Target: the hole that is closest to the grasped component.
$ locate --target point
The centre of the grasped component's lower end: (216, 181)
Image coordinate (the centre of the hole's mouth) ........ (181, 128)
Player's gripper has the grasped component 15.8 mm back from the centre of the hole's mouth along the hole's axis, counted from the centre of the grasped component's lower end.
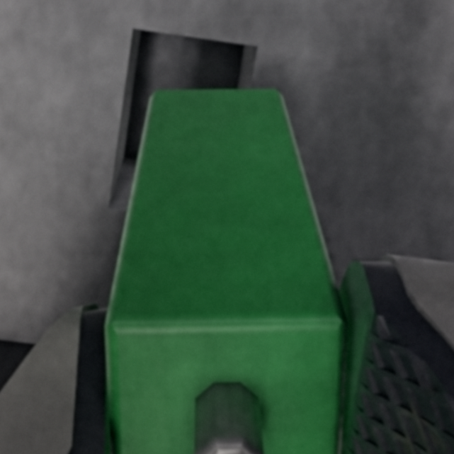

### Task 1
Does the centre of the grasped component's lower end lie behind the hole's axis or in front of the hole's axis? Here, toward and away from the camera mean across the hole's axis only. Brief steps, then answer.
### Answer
Leading end at (216, 181), hole at (181, 128)
Gap along the axis ≈ 15.8 mm
Pushed straight in, it lands at (214, 144)
Its miss has a component of 15.3 px away from the viewer
Scale that way ≈ 5.64 px/mm
Offset = 15.3 / 5.64 = 2.7 mm
Final answer: behind

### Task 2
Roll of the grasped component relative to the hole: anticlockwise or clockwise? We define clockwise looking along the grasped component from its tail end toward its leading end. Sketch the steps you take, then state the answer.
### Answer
Across its leading end, its midline runs from (152, 181) to (280, 180)
Matched to the hole, that would run from (153, 173) to (279, 189)
So it's rolled about 9° anticlockwise
Final answer: anticlockwise

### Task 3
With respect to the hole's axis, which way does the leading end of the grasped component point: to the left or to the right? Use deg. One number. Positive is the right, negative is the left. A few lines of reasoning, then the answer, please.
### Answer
Leading end at (216, 181)
30 mm back along its center line: (221, 315)
If it were straight, that would be at (222, 292)
The difference has a component of 0.5 px to the left
At about 9.26 px/mm, that's 0.5 / 9.26 = 0.1 mm
Its tail end leans asin(0.1 / 30) = 0° that way
Final answer: 0

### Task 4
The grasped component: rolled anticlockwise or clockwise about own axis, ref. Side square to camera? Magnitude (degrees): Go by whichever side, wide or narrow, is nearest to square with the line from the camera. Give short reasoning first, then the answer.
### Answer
Across its leading end, its midline runs from (152, 181) to (280, 180)
Square to the camera, that would run from (152, 183) to (280, 178)
So it's rolled about 2° clockwise
Final answer: clockwise, 2°

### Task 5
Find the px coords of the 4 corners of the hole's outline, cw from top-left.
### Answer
(131, 27), (258, 45), (229, 225), (107, 209)

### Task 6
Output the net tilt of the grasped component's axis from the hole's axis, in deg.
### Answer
5°
